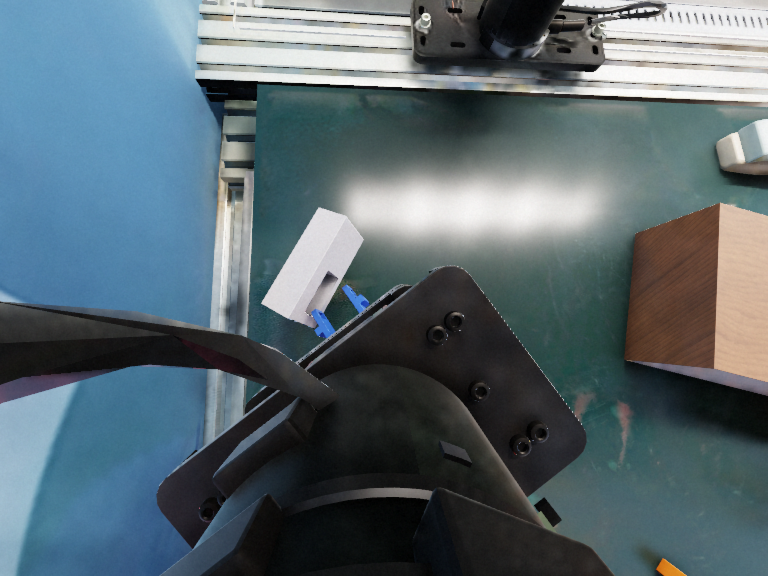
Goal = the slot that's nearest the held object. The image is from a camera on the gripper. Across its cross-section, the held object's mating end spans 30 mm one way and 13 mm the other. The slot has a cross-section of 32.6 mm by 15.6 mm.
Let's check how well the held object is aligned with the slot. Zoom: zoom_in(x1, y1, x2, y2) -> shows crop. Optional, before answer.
zoom_in(280, 250, 380, 350)
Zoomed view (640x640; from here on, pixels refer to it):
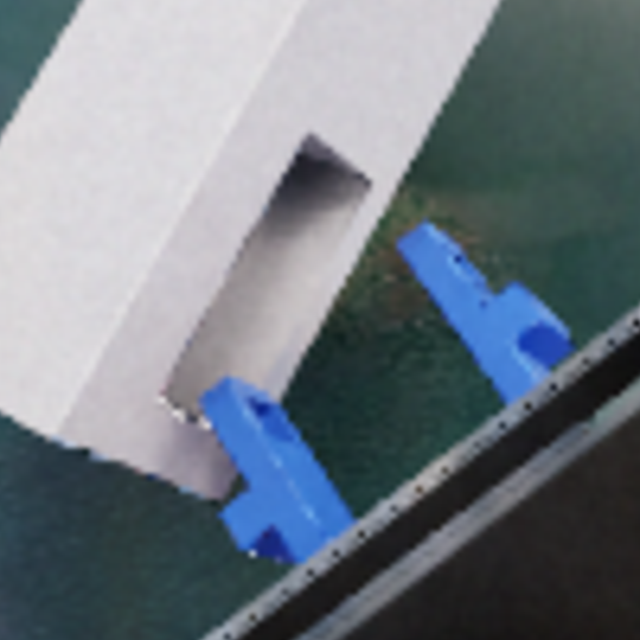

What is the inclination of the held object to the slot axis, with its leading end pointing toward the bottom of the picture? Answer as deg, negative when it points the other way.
-27

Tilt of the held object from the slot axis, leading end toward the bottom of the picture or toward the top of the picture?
up

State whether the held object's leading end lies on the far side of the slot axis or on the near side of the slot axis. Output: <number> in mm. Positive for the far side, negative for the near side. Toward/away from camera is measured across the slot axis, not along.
0.1
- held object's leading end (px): [329, 318]
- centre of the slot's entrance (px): [269, 287]
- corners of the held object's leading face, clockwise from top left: [192, 394], [422, 216], [458, 246], [241, 415]
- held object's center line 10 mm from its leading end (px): [377, 391]
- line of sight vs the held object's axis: 65°
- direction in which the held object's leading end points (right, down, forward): [-0.57, -0.74, 0.35]
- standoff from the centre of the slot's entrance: 8.5 mm
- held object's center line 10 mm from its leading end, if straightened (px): [402, 354]
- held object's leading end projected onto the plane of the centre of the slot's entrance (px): [269, 289]
